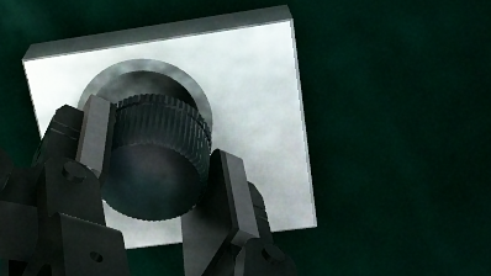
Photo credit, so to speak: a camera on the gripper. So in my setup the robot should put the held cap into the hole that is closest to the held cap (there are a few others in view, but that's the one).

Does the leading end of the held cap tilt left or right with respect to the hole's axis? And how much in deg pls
right, 2°

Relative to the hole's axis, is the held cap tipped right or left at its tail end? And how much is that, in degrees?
left, 2°

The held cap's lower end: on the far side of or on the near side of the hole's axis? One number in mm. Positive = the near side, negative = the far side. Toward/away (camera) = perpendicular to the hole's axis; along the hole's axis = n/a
0.3

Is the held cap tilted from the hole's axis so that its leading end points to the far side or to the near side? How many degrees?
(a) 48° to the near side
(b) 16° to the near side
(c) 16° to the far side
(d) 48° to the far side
b

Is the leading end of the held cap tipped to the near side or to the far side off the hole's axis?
near side
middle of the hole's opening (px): (143, 123)
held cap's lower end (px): (154, 138)
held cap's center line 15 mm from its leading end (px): (148, 177)
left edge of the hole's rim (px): (88, 116)
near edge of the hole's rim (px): (149, 71)
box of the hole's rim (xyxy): [87, 70, 200, 173]
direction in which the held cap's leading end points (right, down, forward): [0.13, -0.60, 0.79]
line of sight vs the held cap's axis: 41°
